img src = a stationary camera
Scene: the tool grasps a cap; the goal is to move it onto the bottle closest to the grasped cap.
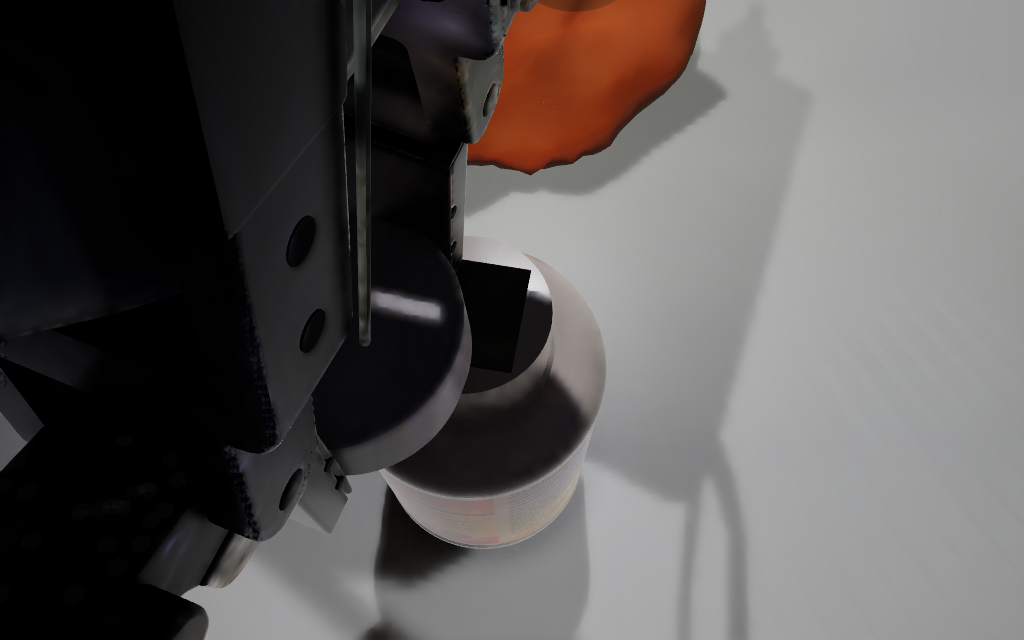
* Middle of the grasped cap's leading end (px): (356, 367)
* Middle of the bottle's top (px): (464, 310)
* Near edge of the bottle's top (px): (492, 390)
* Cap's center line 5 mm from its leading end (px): (349, 354)
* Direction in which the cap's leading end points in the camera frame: [0.06, 0.47, 0.88]
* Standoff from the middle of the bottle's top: 7.3 mm
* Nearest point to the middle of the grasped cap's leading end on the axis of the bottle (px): (461, 291)
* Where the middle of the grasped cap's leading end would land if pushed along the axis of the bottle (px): (365, 383)
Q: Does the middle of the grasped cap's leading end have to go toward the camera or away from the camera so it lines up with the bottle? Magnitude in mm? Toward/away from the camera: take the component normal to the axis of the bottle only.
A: 7.8 mm away
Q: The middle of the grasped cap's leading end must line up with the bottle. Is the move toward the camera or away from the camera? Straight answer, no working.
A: Away
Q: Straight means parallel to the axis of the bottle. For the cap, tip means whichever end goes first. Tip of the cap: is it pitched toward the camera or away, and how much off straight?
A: Toward, 4°
